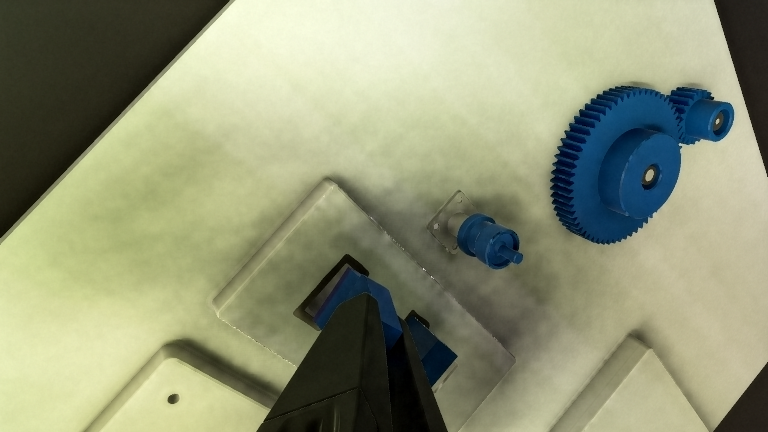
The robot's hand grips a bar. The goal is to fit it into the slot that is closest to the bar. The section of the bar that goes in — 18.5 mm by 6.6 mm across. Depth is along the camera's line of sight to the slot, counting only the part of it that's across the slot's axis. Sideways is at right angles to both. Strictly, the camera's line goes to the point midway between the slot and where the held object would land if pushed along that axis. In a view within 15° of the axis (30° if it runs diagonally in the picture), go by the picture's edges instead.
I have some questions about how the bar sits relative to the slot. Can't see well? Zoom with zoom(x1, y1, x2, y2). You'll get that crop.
zoom(260, 220, 400, 360)
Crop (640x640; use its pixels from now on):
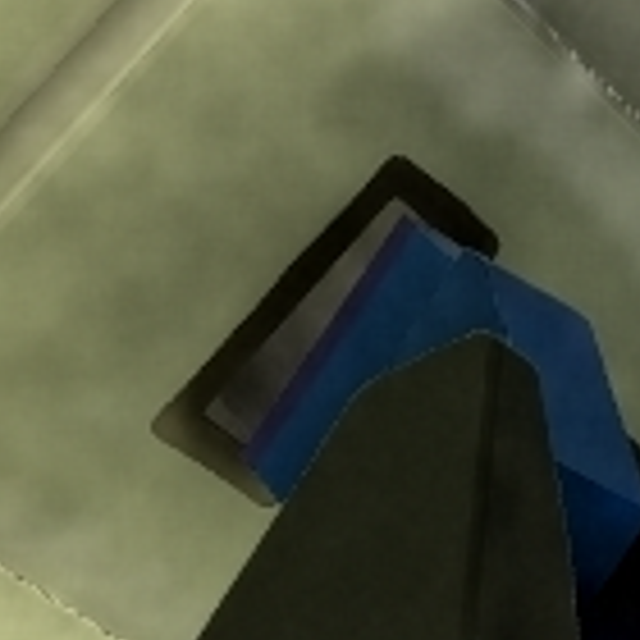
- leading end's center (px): [359, 353]
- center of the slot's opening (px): [333, 332]
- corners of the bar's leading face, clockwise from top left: [403, 212], [475, 254], [316, 490], [240, 454]
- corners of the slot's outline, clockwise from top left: [394, 194], [462, 253], [272, 469], [198, 415]
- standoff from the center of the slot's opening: 7.2 mm
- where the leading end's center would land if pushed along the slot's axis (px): [316, 305]
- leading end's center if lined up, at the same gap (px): [376, 381]
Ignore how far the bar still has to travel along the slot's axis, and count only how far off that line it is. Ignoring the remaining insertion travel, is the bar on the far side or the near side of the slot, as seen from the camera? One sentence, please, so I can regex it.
It is on the near side.
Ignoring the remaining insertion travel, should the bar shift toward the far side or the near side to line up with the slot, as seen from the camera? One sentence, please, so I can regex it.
It should shift toward the far side.
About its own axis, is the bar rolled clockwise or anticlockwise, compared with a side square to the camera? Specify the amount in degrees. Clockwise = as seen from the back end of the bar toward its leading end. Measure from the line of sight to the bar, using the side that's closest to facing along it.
anticlockwise, 15°
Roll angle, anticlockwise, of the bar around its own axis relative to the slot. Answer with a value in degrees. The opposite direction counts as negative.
+9
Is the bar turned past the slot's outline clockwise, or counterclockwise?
counterclockwise
